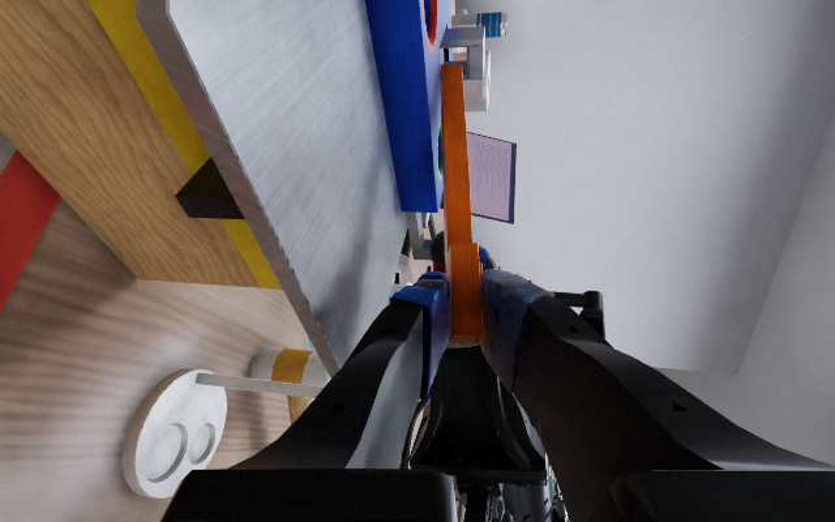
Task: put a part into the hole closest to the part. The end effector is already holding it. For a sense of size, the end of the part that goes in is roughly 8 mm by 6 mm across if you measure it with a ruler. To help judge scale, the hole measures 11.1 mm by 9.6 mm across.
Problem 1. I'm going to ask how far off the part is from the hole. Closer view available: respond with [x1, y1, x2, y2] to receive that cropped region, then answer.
[390, 20, 540, 170]
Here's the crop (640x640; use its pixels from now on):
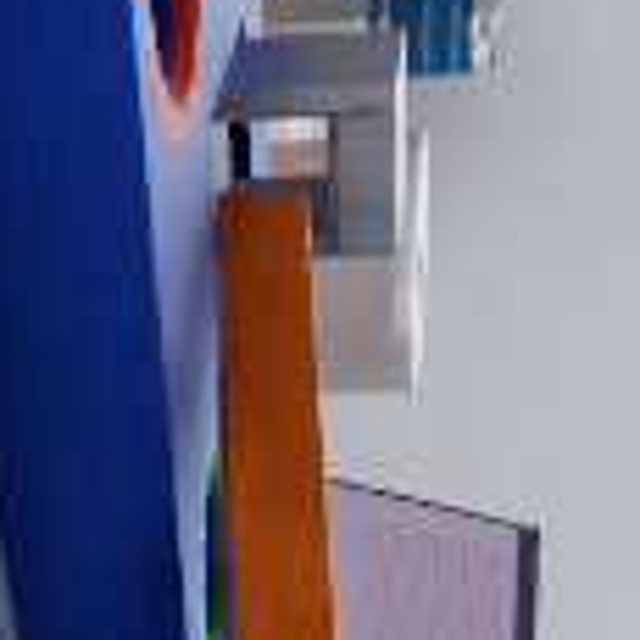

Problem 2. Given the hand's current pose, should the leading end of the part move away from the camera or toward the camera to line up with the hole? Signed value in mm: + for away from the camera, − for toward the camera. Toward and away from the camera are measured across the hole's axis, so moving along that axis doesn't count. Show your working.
Leading end at (259, 208), hole at (269, 176)
Gap along the axis ≈ 11.8 mm
Pushed straight in, it lands at (273, 158)
Its miss has a component of 19.1 px toward the camera
Scale that way ≈ 11.0 px/mm
Offset = 19.1 / 11.0 = 1.7 mm
Final answer: 1.7

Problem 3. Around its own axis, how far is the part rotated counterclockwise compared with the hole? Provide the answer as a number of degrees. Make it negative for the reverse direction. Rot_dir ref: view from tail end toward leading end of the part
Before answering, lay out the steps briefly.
Across its leading end, its midline runs from (215, 208) to (303, 208)
Matched to the hole, that would run from (215, 213) to (303, 203)
So it's rolled about 8° clockwise
Final answer: -8

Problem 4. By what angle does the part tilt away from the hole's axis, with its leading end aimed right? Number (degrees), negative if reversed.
-14

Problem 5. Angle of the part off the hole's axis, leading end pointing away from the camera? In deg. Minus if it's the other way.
-24
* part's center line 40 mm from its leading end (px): (272, 599)
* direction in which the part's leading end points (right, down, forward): [0.00, -0.96, 0.29]
